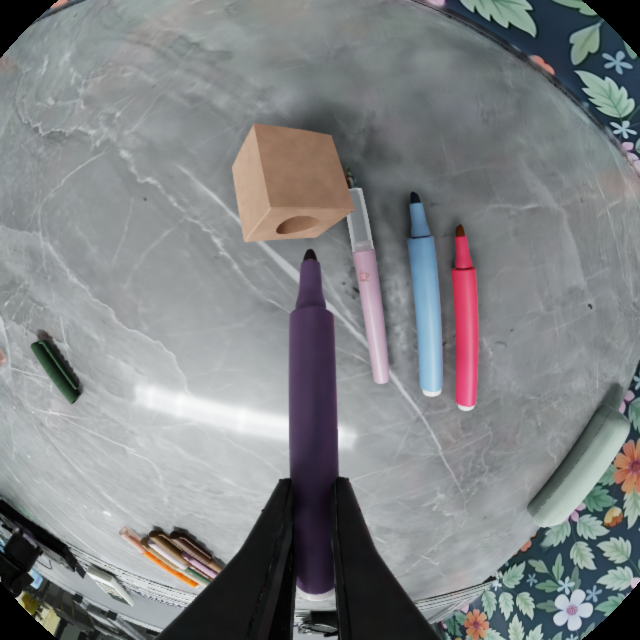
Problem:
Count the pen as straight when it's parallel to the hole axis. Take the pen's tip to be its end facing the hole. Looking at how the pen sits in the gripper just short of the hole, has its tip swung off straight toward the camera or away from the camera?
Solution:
Its tip has swung 18.4° away from the camera.

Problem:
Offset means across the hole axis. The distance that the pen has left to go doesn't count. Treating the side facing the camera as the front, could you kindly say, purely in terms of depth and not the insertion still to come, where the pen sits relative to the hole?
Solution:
In front of it

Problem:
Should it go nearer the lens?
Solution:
No

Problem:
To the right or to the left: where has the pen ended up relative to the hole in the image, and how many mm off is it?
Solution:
To the right, 2.9 mm

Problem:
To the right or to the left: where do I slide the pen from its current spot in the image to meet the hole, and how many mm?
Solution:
To the left, 2.9 mm

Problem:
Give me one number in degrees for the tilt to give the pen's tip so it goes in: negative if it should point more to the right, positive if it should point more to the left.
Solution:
+11.1°
